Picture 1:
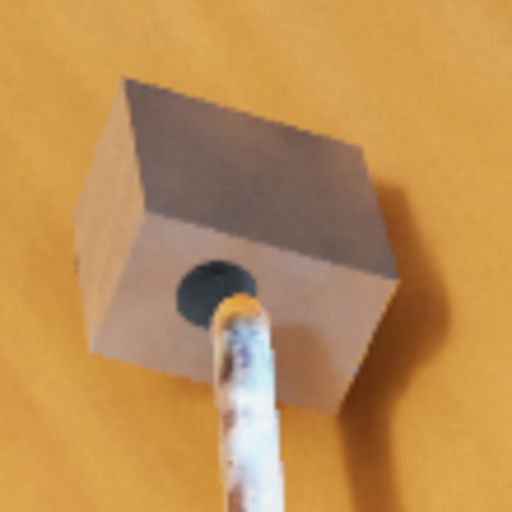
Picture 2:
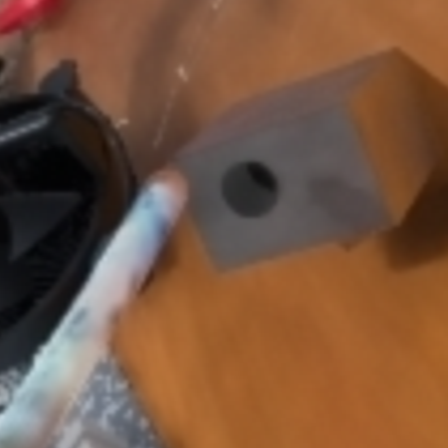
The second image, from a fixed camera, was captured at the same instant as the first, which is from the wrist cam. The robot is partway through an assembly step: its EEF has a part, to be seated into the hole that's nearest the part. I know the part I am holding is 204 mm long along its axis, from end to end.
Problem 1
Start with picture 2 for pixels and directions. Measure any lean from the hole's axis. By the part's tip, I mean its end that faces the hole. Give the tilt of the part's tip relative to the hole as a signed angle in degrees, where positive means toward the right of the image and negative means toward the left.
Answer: -10°

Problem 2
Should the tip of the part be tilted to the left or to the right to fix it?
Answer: The tip should be tilted to the right.

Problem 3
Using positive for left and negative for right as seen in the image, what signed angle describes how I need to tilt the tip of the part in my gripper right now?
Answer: -10°

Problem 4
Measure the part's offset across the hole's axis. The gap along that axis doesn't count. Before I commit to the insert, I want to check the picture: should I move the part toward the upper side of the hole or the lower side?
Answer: Move it toward the lower side in the picture.

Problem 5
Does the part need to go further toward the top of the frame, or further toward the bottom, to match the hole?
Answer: Further toward the bottom

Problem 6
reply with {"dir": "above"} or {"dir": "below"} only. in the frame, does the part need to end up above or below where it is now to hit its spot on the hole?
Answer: {"dir": "below"}

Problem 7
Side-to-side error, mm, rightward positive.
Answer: -7 mm

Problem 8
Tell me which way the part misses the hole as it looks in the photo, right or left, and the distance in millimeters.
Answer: Left, 7 millimeters

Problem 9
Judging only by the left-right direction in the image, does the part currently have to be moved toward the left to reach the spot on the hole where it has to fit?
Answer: No

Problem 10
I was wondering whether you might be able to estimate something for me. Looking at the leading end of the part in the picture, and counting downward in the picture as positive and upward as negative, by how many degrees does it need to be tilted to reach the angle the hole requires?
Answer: +8°

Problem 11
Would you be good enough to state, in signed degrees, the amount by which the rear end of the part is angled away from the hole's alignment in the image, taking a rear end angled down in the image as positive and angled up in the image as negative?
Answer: +8°

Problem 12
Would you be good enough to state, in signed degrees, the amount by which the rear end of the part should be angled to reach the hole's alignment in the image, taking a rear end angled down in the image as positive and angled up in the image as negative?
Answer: -8°
